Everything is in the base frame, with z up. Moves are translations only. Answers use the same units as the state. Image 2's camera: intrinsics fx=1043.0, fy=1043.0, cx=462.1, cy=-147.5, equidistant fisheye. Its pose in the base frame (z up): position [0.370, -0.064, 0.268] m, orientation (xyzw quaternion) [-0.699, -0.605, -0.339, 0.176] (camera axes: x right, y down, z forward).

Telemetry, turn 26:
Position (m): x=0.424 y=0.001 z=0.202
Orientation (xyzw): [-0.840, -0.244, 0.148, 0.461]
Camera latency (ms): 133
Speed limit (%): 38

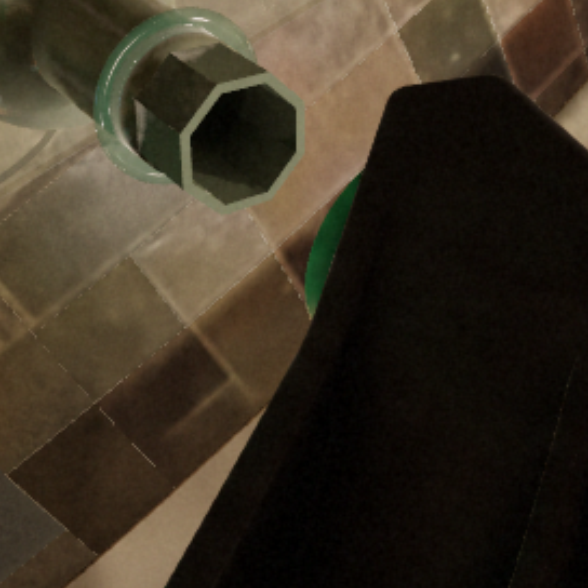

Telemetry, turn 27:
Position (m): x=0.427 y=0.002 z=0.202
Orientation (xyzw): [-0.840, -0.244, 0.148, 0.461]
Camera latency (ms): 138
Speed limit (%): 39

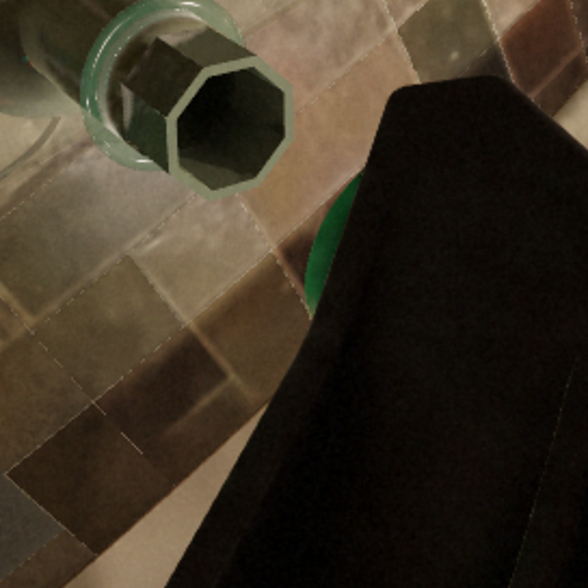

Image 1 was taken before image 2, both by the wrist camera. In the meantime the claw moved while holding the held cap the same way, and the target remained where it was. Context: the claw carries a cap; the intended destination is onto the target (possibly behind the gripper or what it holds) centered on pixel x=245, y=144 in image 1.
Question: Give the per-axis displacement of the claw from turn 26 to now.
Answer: x=0.003 y=0.001 z=0.000
